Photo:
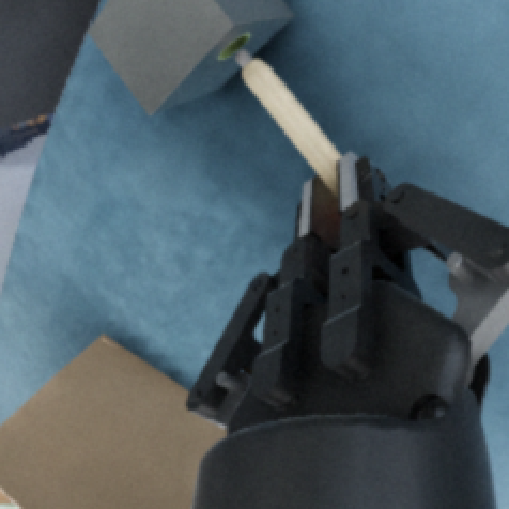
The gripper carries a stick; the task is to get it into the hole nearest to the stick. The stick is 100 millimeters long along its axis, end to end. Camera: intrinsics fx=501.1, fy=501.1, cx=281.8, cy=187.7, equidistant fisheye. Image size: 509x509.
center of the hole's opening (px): (234, 46)
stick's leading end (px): (238, 52)
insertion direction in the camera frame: [-0.62, -0.79, -0.03]
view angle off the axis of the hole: 76°
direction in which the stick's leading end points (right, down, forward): [-0.62, -0.78, -0.08]
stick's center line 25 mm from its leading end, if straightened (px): (274, 97)
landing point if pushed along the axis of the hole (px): (235, 47)
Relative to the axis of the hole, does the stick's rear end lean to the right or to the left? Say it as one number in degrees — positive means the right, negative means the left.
0
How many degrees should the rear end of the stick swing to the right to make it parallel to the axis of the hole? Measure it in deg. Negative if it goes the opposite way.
0
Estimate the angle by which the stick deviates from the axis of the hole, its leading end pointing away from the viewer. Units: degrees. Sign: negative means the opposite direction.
-3
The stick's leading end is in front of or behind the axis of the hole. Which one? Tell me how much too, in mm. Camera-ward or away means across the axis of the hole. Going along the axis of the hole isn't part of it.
Hard to tell from this view: probably between 0 mm and 16 mm behind. A closer look or another angle would help.
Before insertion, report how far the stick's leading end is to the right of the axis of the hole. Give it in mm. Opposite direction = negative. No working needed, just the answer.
0
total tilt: 3°
